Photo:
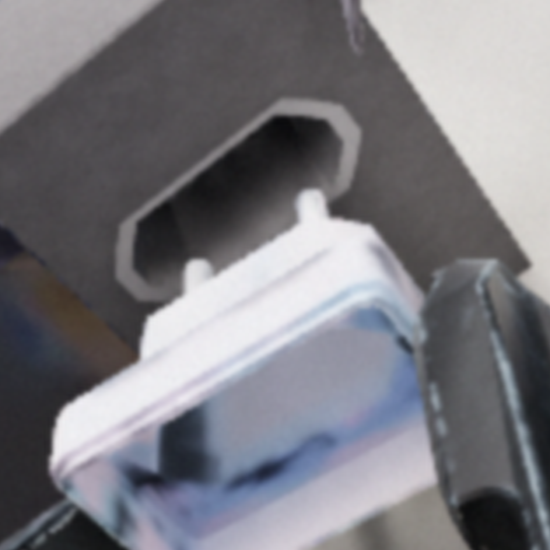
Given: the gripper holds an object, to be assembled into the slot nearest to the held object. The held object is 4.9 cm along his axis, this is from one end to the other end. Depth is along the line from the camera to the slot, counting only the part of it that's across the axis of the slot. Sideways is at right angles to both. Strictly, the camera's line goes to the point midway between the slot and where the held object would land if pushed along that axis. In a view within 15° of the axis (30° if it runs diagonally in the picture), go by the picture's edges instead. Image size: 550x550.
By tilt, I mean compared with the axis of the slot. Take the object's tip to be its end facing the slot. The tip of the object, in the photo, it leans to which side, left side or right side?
right
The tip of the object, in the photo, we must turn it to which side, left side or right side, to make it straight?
left
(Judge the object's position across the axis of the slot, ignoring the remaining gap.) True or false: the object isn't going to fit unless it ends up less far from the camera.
False
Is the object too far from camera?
No
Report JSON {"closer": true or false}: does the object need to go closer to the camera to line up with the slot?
{"closer": false}
